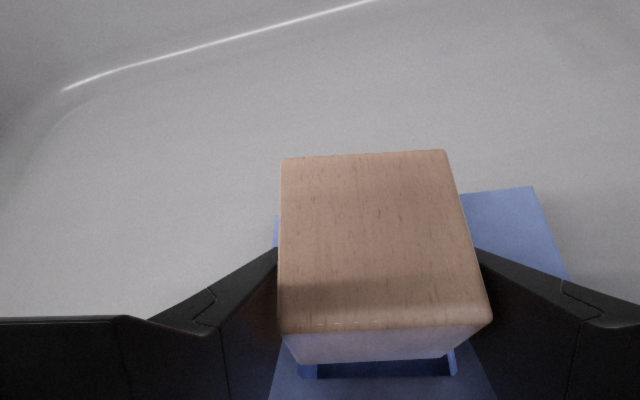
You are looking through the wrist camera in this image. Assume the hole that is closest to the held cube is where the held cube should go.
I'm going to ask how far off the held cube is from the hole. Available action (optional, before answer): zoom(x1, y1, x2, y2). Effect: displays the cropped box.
zoom(240, 50, 590, 400)
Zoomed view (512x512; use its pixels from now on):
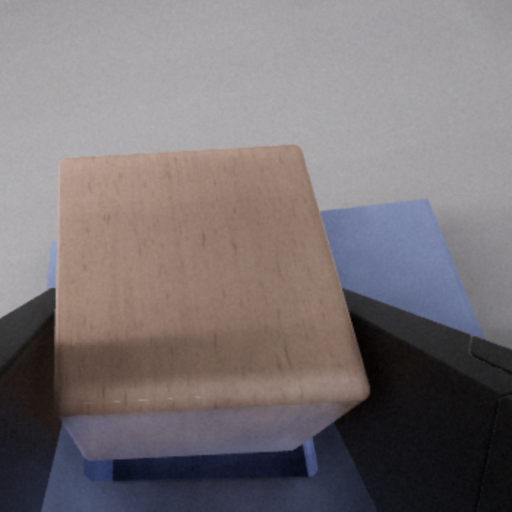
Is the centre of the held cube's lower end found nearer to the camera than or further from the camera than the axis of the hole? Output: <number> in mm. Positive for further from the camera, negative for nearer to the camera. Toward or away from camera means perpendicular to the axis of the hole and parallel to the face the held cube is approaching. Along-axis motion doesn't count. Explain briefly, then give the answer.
Bottom at [178, 349], hole at [189, 362]
Gap along the axis ≈ 6.9 mm
Pushed straight in, it lands at [182, 360]
Its miss has a component of 4.2 px further from the camera
Scale that way ≈ 4.0 px/mm
Offset = 4.2 / 4.0 = 1.0 mm
Answer: 1.0
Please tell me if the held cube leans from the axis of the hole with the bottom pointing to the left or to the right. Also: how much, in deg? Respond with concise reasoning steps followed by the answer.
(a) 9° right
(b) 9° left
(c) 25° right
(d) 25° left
Bottom at [178, 349]
30 mm back along its center line: [187, 296]
If it were straight, that would be at [156, 287]
The difference has a component of 26.2 px to the right
At about 5.37 px/mm, that's 26.2 / 5.37 = 4.9 mm
Its upper end leans asin(4.9 / 30) = 9° that way, so its bottom points to the left
Answer: b
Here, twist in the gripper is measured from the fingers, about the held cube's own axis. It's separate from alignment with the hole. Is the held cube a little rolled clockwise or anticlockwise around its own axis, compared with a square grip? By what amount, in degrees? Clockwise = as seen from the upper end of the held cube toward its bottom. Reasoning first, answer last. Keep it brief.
Across its bottom, its midline runs from [82, 354] to [275, 344]
Square in the fingers, that would run from [82, 351] to [276, 347]
So it's rolled about 2° anticlockwise
Answer: Anticlockwise, 2°
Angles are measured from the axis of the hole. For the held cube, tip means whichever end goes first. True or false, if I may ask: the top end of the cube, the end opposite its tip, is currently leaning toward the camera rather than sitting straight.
True
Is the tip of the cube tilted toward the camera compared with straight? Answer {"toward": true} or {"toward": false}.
{"toward": false}
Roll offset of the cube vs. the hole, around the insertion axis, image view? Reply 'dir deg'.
ccw 3
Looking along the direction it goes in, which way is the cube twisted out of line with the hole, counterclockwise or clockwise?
It's twisted 3° counterclockwise out of line.
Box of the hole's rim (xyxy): [83, 261, 319, 481]
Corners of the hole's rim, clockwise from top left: [93, 279], [280, 261], [319, 476], [83, 481]
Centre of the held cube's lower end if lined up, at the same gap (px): [185, 351]
